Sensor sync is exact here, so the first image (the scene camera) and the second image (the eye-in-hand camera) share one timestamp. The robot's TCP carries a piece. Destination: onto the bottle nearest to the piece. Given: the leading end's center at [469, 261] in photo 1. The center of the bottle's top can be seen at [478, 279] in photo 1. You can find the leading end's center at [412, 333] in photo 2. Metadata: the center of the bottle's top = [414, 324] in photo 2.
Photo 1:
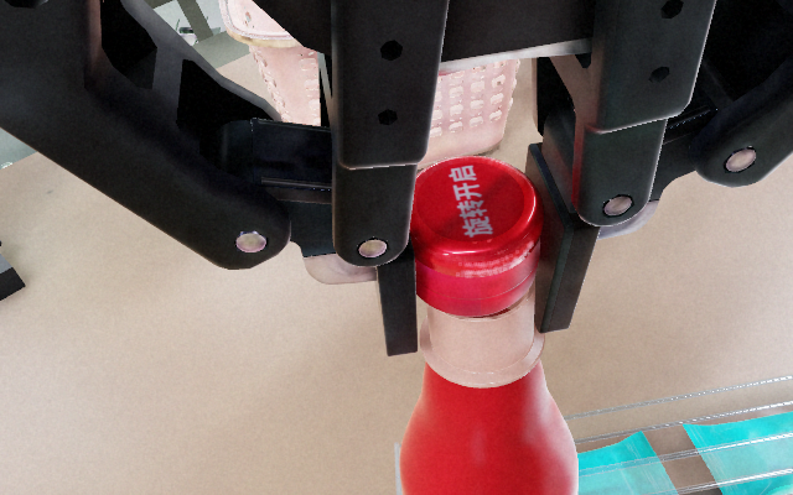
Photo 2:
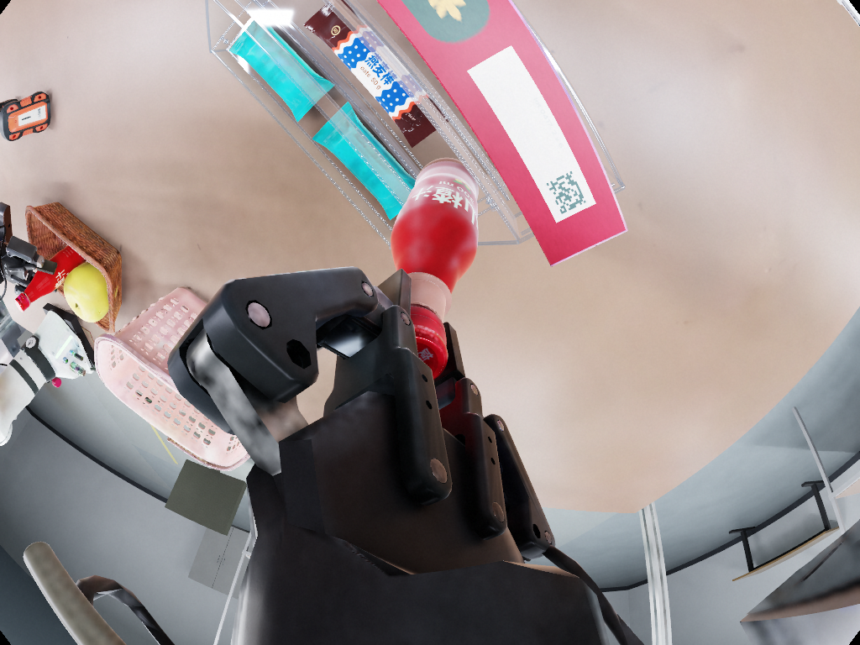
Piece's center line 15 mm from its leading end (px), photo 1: [469, 214]
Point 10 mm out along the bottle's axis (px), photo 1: [477, 244]
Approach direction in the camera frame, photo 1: [0.11, 0.75, 0.65]
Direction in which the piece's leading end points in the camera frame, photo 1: [0.09, 0.62, 0.78]
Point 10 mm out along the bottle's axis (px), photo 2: [411, 339]
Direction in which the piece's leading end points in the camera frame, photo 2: [-0.03, -0.55, 0.84]
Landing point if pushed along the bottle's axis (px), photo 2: [413, 328]
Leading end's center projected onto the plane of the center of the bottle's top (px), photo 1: [469, 274]

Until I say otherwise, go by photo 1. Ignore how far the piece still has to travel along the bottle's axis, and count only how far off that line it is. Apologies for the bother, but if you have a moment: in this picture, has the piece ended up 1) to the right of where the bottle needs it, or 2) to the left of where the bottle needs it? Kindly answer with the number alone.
2

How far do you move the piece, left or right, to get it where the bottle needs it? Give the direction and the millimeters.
1.9 mm right

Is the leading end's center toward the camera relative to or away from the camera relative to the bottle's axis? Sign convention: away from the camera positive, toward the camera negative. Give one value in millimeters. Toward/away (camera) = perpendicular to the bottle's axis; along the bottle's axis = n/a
1.8

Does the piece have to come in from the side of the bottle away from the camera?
Yes

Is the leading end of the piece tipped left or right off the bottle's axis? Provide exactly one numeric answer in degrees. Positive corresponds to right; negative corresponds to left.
-2

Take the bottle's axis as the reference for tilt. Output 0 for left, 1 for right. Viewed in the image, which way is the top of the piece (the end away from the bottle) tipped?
1

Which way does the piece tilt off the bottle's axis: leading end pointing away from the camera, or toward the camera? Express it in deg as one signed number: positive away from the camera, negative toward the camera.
11

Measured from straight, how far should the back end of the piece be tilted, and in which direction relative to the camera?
11°, away from the camera

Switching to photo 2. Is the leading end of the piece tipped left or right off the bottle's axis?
Left

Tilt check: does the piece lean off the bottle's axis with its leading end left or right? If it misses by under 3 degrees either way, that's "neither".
Left
